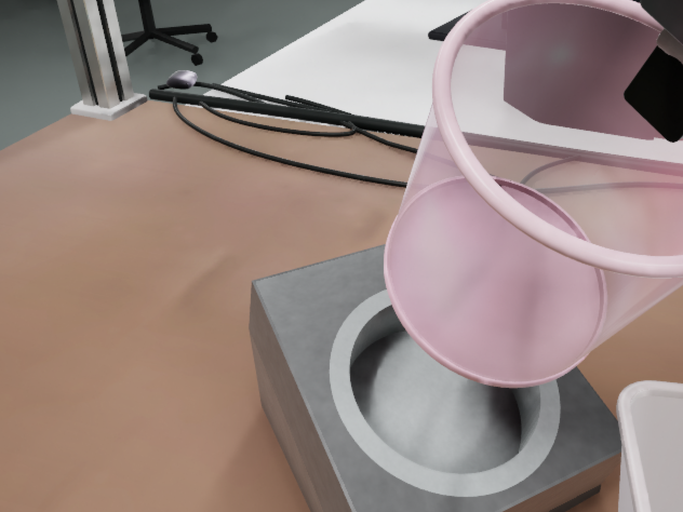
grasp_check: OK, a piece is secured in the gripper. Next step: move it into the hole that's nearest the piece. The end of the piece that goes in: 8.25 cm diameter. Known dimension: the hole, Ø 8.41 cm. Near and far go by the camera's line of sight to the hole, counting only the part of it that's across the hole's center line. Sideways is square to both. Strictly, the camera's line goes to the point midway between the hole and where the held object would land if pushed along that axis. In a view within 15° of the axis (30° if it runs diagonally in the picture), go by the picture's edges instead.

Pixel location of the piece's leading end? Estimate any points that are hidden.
(494, 274)
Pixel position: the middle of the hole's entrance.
(445, 376)
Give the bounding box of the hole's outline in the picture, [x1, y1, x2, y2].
[349, 297, 540, 473]
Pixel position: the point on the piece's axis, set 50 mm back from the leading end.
(544, 204)
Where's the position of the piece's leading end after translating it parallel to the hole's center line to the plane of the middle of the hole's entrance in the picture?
(449, 377)
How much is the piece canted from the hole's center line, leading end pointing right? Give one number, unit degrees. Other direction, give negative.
-6
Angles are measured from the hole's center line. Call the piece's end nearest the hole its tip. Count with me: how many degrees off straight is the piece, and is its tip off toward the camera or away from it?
12 degrees, away from the camera.
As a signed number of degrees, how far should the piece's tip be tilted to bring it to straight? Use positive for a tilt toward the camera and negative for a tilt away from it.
+12°
